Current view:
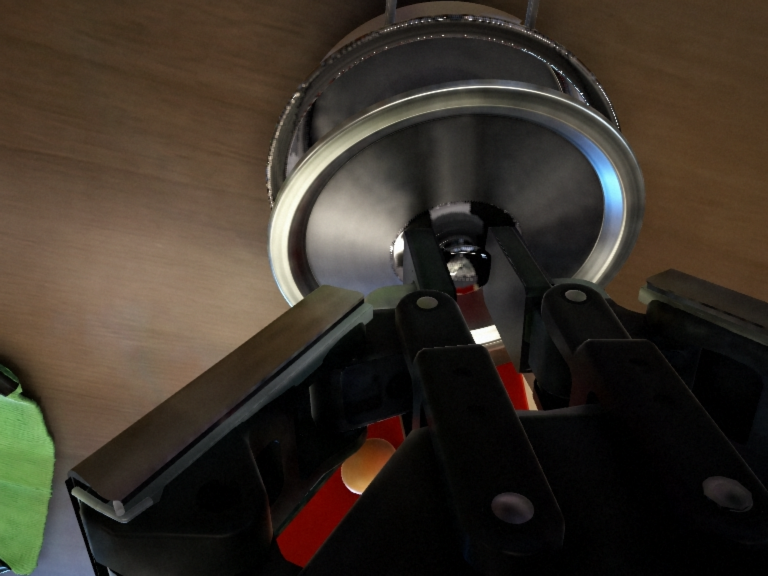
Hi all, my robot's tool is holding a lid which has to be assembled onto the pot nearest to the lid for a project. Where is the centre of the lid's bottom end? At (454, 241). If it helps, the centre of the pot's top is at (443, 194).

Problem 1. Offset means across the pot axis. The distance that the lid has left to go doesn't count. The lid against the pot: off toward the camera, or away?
away

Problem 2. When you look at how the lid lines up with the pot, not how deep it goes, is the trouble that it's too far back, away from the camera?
Yes

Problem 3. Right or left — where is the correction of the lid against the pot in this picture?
Left

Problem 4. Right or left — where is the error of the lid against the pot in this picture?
Right

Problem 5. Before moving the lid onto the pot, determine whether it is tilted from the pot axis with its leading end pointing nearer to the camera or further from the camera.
Nearer

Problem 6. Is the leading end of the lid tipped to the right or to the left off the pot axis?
Left

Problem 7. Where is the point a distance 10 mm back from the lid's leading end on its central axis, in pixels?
(460, 268)

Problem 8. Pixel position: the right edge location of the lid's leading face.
(611, 214)

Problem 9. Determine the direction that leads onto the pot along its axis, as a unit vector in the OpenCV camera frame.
[0.00, -0.68, 0.73]

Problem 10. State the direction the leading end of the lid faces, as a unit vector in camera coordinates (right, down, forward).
[-0.08, -0.74, 0.66]

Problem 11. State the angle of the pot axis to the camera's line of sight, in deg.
35

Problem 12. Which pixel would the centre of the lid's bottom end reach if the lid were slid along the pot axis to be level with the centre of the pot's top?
(450, 205)

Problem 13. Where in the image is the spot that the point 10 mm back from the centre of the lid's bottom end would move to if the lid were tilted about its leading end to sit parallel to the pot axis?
(457, 265)

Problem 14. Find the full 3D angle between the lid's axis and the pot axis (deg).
7
